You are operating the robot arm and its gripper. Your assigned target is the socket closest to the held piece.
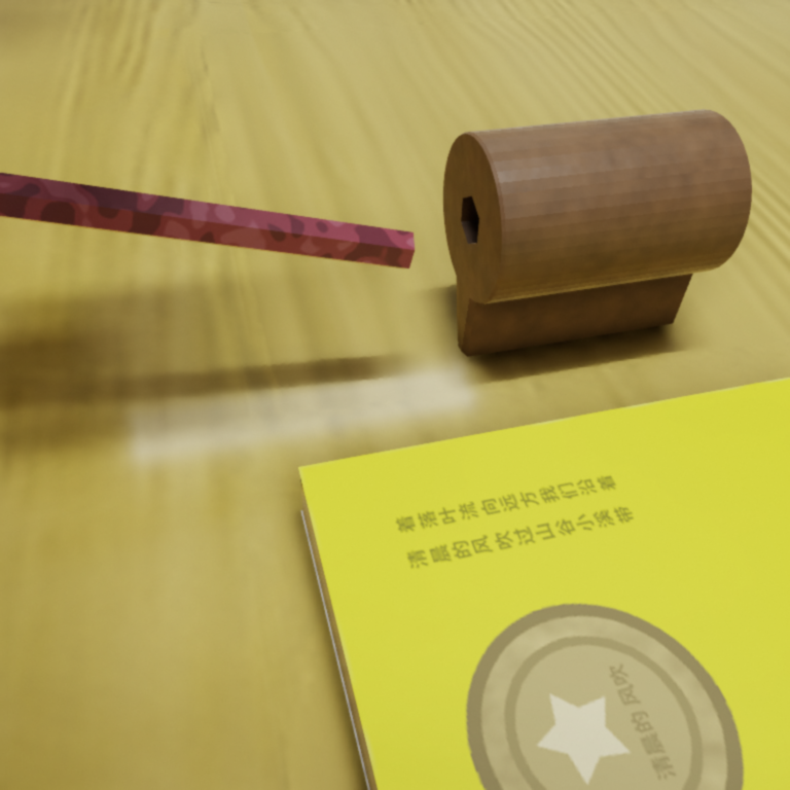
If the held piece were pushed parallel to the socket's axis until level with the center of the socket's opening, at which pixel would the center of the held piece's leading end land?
[481, 241]
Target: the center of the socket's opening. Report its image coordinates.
[469, 220]
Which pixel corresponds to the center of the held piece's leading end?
[408, 250]
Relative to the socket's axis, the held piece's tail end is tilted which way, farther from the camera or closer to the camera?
Closer
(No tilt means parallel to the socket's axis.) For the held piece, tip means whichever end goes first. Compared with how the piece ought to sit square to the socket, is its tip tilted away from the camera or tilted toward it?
Away from the camera
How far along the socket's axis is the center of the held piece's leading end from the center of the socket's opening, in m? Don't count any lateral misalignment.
0.014 m
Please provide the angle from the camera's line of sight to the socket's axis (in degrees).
70
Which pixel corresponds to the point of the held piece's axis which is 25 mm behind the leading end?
[265, 231]
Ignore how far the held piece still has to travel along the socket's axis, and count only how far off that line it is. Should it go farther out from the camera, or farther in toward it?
Farther out from the camera, 5 mm.
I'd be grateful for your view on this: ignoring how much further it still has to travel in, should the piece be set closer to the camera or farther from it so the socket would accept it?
farther
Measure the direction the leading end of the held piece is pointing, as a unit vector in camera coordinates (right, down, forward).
[0.94, 0.07, 0.32]
